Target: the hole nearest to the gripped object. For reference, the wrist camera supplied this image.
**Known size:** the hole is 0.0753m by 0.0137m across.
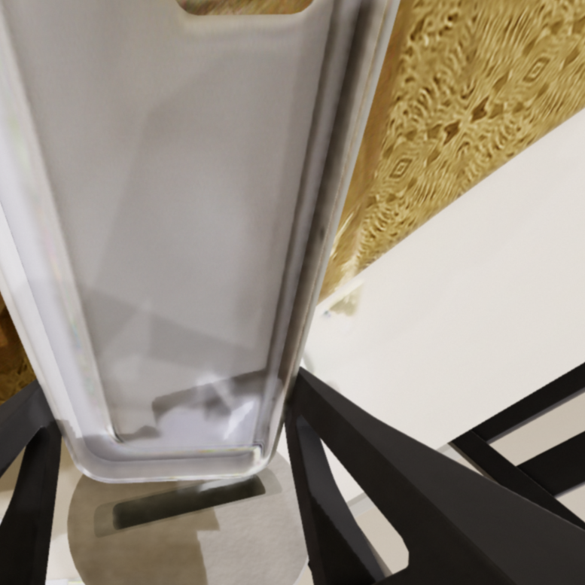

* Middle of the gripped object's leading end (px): (176, 471)
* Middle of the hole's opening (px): (190, 499)
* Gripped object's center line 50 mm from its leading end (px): (170, 362)
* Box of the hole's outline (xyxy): [110, 471, 267, 530]
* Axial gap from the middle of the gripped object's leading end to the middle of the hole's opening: 0.0329 m
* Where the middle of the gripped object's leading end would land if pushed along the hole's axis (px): (177, 515)
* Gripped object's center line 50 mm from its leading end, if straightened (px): (173, 363)

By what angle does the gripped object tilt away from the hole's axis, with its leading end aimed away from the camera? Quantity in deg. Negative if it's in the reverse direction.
0

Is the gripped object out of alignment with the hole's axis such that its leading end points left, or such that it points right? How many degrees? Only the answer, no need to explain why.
Right, 1 degree

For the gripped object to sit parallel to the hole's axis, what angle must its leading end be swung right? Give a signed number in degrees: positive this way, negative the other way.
-1

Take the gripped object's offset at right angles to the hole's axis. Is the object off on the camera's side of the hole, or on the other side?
the camera's side

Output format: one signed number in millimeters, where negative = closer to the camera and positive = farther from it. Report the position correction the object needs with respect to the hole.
8.7

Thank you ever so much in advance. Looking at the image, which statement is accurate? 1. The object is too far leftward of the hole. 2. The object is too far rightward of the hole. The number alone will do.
1

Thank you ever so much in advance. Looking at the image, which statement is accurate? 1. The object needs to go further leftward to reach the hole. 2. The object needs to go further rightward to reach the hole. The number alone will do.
2

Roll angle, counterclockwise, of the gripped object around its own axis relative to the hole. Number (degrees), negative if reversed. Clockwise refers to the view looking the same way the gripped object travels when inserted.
-13

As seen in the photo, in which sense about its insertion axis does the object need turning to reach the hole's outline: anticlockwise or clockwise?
anticlockwise
